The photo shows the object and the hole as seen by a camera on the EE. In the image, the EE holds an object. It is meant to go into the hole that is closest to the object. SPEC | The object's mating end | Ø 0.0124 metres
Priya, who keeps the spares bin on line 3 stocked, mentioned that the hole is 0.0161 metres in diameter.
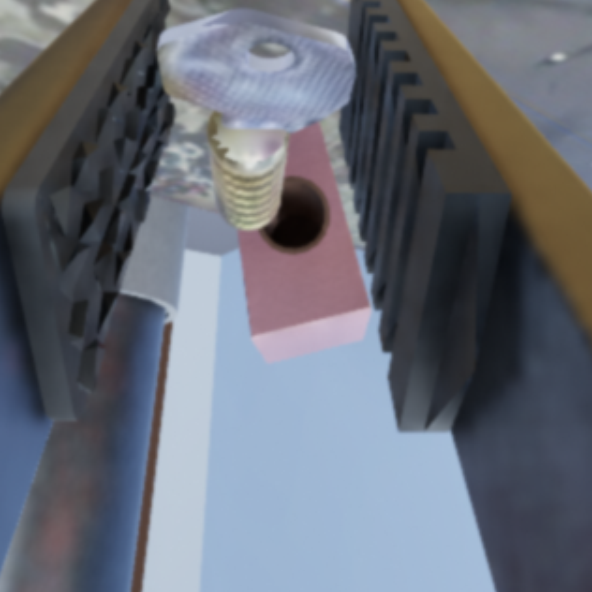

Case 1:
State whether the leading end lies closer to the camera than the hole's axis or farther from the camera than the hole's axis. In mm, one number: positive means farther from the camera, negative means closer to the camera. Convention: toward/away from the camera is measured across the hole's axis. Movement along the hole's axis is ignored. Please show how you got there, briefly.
Leading end at (248, 198), hole at (292, 213)
Gap along the axis ≈ 33.6 mm
Pushed straight in, it lands at (264, 252)
Its miss has a component of 30.1 px closer to the camera
Scale that way ≈ 4.3 px/mm
Offset = 30.1 / 4.3 = 7.0 mm
=> -7.0

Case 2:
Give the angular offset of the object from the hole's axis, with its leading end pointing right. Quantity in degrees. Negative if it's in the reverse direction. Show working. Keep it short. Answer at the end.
Leading end at (248, 198)
50 mm back along its center line: (248, 37)
If it were straight, that would be at (196, 33)
The difference has a component of 50.5 px right
At about 8.84 px/mm, that's 50.5 / 8.84 = 5.7 mm
Its rear end leans asin(5.7 / 50) = 7° that way, so its leading end points left
=> -7

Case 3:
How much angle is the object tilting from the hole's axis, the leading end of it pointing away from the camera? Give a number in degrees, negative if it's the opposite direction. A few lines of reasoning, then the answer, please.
Leading end at (248, 198)
50 mm back along its center line: (248, 37)
If it were straight, that would be at (196, 33)
The difference has a component of 14.0 px closer to the camera
At about 6.78 px/mm, that's 14.0 / 6.78 = 2.1 mm
Its rear end leans asin(2.1 / 50) = 2° that way, so its leading end points farther from the camera
=> 2

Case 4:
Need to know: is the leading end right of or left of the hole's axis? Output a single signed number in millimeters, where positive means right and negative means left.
-8.6

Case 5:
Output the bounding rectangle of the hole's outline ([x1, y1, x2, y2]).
[260, 181, 325, 248]
